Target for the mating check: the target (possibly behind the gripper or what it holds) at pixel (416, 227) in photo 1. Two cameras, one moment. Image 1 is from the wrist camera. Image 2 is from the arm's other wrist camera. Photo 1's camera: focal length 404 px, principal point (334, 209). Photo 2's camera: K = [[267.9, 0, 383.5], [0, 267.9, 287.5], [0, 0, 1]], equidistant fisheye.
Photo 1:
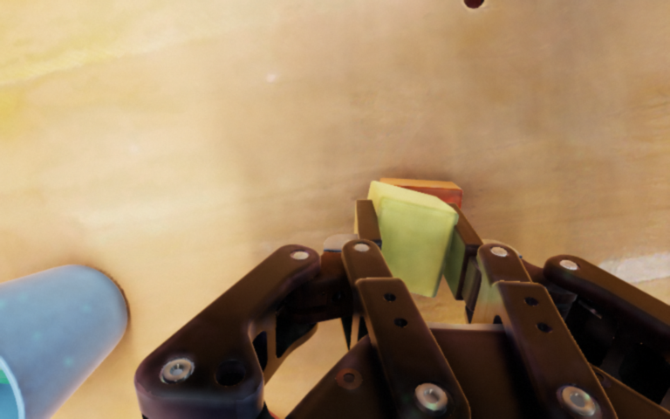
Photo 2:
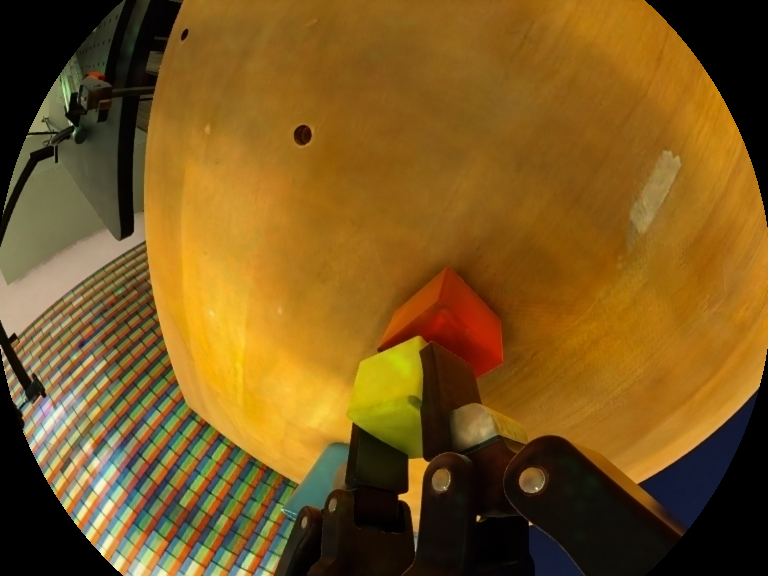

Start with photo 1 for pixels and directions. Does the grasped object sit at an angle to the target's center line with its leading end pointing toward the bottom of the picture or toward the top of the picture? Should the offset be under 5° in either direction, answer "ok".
ok
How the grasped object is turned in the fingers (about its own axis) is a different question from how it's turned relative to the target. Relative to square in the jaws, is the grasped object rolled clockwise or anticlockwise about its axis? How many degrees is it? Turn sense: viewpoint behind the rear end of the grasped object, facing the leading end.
Clockwise, 8°
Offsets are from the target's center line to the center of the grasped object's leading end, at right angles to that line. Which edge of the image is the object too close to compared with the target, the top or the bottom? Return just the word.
top
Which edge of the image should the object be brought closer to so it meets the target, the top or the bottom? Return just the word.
bottom
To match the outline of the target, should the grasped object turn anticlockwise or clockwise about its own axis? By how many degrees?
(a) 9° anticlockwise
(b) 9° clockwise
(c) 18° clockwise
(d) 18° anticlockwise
a
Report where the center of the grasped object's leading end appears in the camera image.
(395, 224)
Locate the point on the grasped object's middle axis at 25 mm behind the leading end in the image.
(400, 243)
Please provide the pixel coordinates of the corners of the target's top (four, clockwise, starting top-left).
(377, 184), (464, 189), (455, 270), (372, 264)
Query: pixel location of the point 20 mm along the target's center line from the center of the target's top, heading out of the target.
(421, 239)
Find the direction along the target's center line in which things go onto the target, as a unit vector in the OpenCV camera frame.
[0.11, -0.19, 0.98]
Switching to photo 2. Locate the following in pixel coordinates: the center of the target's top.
(438, 358)
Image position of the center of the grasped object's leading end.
(415, 374)
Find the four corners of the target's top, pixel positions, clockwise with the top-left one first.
(373, 351), (439, 299), (506, 363), (436, 400)
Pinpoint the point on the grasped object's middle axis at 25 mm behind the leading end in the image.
(403, 429)
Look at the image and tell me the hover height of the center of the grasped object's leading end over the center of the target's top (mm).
5 mm
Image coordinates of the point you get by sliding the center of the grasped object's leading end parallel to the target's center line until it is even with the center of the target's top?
(417, 365)
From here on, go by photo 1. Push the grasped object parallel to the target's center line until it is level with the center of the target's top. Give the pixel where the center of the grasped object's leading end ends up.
(395, 221)
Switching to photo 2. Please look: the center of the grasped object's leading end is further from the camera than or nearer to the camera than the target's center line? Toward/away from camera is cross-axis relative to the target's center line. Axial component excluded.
Further
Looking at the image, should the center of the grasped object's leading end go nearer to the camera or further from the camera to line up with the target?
Nearer
